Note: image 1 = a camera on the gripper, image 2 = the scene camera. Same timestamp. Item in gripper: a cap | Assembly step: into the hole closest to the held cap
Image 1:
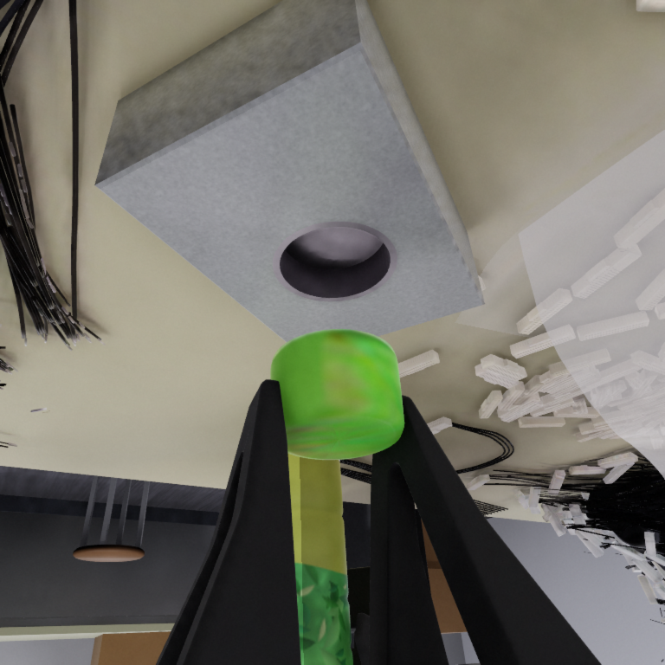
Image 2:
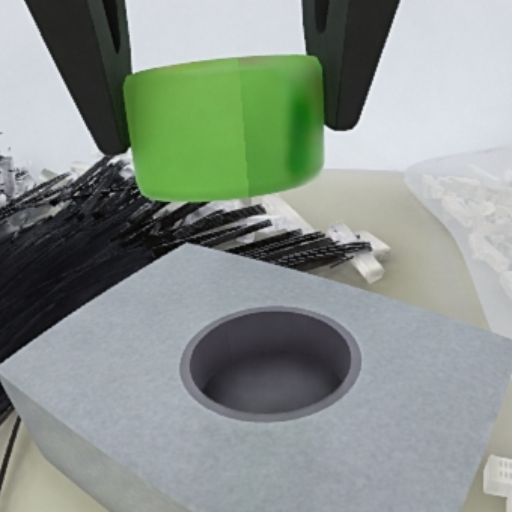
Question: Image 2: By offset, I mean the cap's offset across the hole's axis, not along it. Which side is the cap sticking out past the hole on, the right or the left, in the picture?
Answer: left

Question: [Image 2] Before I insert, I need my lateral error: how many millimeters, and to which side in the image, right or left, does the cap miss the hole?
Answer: 4.3 mm, left

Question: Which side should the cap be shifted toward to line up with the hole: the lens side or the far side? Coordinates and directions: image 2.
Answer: the lens side

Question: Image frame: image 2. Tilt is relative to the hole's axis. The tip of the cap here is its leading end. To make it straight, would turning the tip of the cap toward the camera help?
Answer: No

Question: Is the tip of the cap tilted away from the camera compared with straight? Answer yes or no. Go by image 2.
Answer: no
